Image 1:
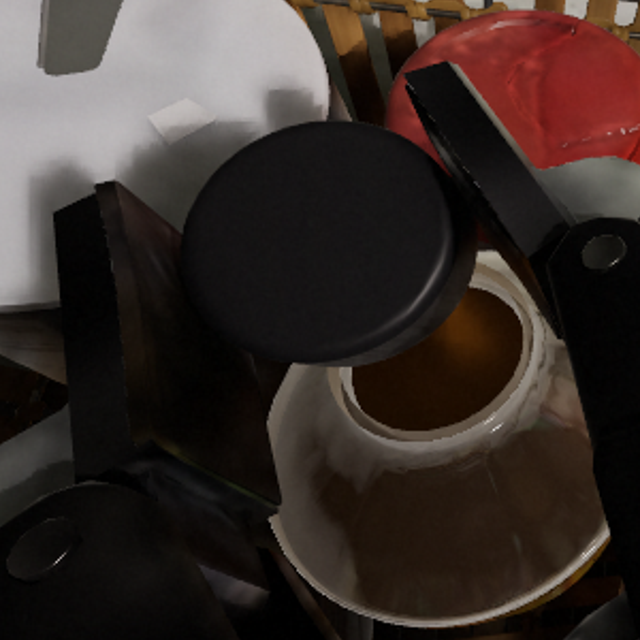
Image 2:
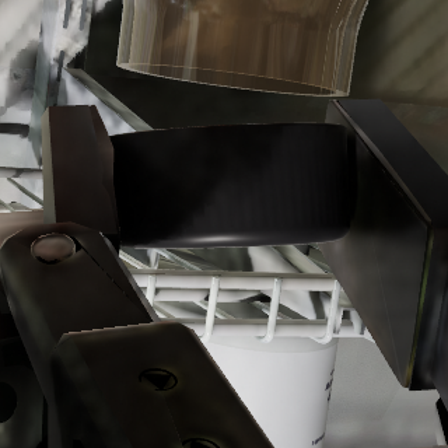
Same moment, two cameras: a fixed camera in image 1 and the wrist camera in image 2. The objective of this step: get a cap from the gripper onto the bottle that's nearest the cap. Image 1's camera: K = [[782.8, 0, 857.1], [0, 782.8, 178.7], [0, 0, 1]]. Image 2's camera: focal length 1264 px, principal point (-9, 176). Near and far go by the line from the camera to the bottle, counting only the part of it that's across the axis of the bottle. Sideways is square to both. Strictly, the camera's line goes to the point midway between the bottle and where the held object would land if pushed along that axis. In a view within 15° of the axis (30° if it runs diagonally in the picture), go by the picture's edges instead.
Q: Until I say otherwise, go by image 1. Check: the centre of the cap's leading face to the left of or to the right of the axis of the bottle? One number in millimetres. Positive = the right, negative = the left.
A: -3.0
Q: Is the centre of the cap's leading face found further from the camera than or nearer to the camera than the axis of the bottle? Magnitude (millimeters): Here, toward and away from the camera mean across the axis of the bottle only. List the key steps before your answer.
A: Image 1: leading end at (358, 251), bottle at (433, 343)
Image 2: leading end at (222, 131), bottle at (231, 79)
Let g be the gap along the axis, d the offset away from image 1's camera, and s the offset to the right in image 1
s ≈ -3.0 mm
In image 1 it looks 15.4 mm out along the axis: 0.34 g + 0.94 d + 0.03 s = 15.4
In image 2 it looks 6.6 mm out along the axis: 1.0 g - 0.07 d + 0.02 s = 6.6
Solving: g = 7.6 mm, d = 13.7 mm
Final answer: Further, 13.7 mm
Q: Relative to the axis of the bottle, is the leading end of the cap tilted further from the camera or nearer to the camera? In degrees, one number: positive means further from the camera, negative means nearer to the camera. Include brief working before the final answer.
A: Leading end at (358, 251)
10 mm back along its center line: (334, 238)
If it were straight, that would be at (340, 219)
The difference has a component of 14.4 px nearer to the camera
At about 7.26 px/mm, that's 14.4 / 7.26 = 2.0 mm
Its back end leans asin(2.0 / 10) = 12° that way, so its leading end points further from the camera
Final answer: +12
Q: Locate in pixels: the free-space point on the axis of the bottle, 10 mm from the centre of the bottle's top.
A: (422, 320)
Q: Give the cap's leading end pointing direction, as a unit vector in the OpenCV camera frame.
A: [-0.29, 0.25, 0.92]
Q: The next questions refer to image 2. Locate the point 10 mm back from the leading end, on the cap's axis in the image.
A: (226, 211)
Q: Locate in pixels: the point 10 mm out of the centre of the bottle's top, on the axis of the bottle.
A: (218, 165)
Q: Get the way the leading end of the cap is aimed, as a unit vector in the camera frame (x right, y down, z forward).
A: [-0.04, -1.00, 0.03]
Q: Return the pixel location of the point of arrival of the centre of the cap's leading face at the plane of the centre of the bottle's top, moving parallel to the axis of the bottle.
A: (231, 71)
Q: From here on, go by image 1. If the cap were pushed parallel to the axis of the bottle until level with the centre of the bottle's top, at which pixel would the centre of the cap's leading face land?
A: (370, 273)
